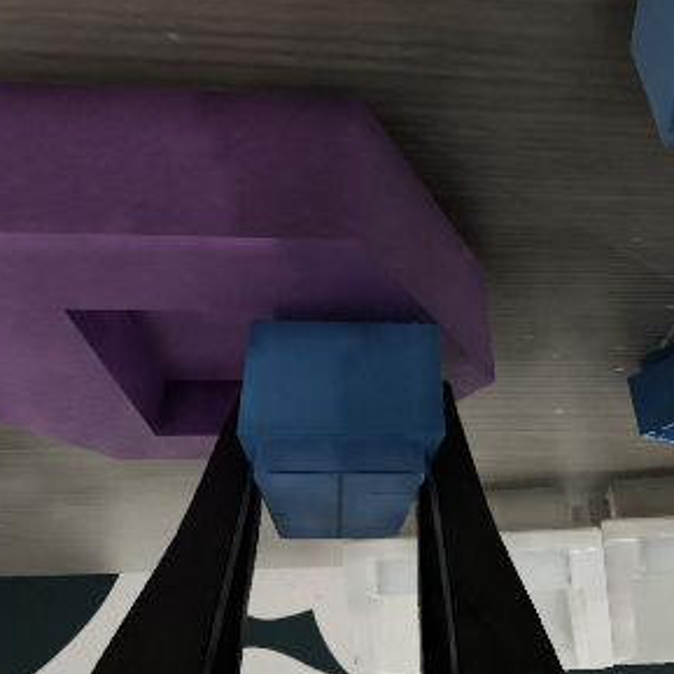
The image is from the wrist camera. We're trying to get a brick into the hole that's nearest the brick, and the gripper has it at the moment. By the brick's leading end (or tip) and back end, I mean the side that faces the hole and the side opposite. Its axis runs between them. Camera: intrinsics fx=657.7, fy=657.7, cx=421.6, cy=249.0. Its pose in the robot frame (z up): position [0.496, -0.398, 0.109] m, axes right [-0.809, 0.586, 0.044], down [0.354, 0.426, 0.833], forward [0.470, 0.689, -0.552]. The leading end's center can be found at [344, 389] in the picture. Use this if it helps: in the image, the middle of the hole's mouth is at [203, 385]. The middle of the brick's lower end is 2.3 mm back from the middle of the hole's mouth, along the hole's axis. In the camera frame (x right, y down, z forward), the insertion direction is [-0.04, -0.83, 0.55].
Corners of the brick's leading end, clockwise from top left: [250, 319], [440, 323], [406, 436], [278, 435]
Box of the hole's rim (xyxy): [63, 309, 294, 436]
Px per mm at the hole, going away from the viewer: 1.8
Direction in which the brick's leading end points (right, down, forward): [-0.03, -0.84, 0.54]
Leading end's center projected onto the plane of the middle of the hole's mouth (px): [344, 379]
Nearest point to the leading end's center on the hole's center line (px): [201, 395]
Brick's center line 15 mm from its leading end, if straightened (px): [343, 462]

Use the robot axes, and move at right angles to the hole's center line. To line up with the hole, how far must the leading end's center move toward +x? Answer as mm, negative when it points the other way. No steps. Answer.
+23.9

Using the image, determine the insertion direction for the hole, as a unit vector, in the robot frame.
[0.00, 0.00, -1.00]

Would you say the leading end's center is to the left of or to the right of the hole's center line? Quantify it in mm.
29.0 mm right

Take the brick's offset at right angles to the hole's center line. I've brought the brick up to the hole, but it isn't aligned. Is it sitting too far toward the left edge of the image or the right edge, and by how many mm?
The right edge, 29.0 mm

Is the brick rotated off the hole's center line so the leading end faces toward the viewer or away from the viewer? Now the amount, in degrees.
1.0° toward

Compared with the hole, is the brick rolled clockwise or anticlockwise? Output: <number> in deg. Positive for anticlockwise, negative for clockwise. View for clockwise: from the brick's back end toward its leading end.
-0.3

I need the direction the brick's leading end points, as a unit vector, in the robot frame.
[-0.02, 0.00, -1.00]
